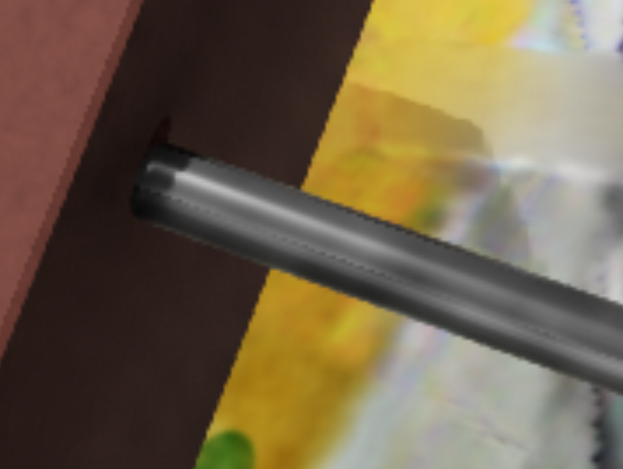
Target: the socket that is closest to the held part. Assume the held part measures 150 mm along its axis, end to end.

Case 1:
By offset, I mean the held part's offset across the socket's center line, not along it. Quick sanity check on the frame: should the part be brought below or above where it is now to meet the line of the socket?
Above

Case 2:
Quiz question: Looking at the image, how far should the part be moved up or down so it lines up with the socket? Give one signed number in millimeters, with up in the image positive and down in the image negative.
+1.4 mm

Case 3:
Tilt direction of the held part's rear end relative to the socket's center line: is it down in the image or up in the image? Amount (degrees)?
Up, 1°

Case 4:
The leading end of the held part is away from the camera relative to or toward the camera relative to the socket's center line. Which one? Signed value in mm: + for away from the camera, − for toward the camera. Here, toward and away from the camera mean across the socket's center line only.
-7.9

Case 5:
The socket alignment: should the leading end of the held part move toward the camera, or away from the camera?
Away

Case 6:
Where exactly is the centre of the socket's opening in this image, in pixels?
(153, 158)

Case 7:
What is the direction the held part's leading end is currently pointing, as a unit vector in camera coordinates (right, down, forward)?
[-0.92, -0.33, 0.19]

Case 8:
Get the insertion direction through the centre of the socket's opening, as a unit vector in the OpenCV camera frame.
[-0.92, -0.34, 0.18]

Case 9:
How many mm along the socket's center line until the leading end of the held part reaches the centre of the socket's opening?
1.4 mm

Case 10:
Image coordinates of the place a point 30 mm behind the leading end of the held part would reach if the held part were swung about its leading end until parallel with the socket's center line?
(600, 348)

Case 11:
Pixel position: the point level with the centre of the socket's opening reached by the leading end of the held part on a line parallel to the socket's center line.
(121, 169)
